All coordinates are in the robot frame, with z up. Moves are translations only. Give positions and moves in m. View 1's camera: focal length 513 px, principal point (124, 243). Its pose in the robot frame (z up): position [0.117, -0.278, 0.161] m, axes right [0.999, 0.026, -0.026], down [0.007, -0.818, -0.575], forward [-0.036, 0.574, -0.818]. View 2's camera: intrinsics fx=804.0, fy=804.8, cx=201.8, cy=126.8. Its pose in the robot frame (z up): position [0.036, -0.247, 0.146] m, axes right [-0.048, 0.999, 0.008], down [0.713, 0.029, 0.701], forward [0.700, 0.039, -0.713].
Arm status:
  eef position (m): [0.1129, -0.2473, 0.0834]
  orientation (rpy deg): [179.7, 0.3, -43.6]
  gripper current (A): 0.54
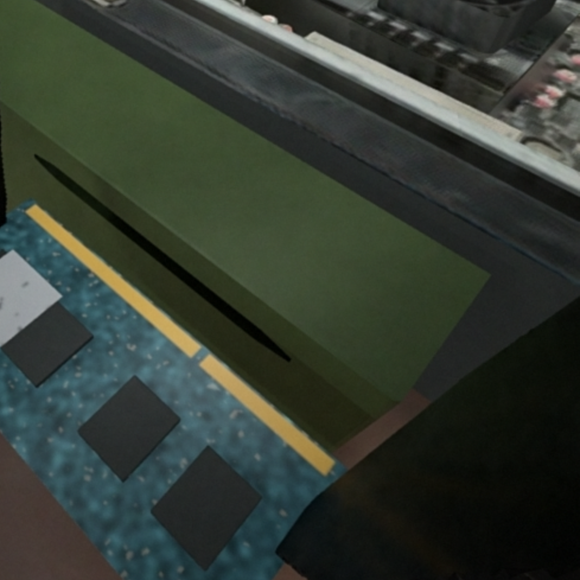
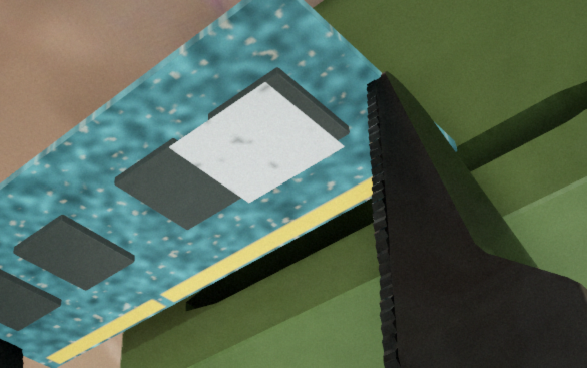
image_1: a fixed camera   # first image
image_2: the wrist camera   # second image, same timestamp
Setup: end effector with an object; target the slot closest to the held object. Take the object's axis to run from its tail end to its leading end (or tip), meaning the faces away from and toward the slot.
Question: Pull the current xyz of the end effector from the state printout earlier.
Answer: [0.1129, -0.2473, 0.0834]

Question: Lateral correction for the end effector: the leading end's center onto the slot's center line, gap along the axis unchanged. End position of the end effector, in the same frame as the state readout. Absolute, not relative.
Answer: [0.1014, -0.2363, 0.0745]
